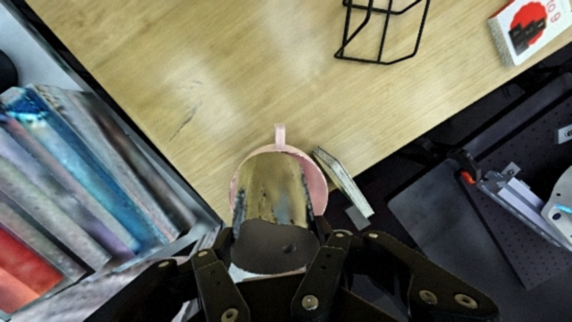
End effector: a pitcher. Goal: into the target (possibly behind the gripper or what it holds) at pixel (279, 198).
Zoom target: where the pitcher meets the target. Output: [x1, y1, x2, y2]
[120, 20, 390, 290]
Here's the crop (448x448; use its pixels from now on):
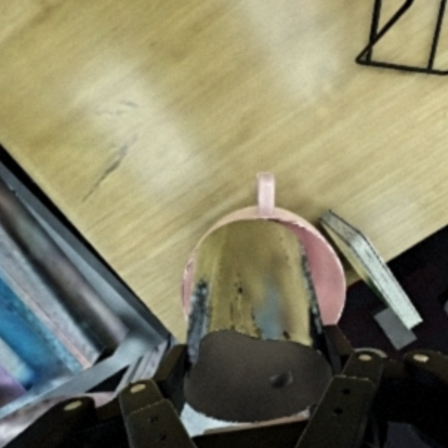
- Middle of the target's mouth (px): (265, 297)
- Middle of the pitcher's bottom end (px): (252, 266)
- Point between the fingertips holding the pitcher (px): (258, 349)
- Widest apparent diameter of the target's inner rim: 161 px
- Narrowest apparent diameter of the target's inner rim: 144 px
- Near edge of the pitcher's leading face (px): (248, 218)
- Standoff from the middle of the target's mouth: 15 mm
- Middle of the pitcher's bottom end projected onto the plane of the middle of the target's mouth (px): (251, 259)
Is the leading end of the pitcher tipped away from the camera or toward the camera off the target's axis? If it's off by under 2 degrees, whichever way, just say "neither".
Toward
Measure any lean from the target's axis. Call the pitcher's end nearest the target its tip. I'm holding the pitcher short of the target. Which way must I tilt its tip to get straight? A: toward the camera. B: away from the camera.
B
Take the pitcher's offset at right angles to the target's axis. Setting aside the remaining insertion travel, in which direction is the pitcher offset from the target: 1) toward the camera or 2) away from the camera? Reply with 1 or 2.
1
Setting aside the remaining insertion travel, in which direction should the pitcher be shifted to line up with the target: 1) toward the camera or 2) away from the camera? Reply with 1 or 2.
2
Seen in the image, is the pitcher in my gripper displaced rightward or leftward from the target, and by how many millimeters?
Leftward, 8 mm
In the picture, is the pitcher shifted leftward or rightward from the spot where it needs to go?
It's shifted leftward.
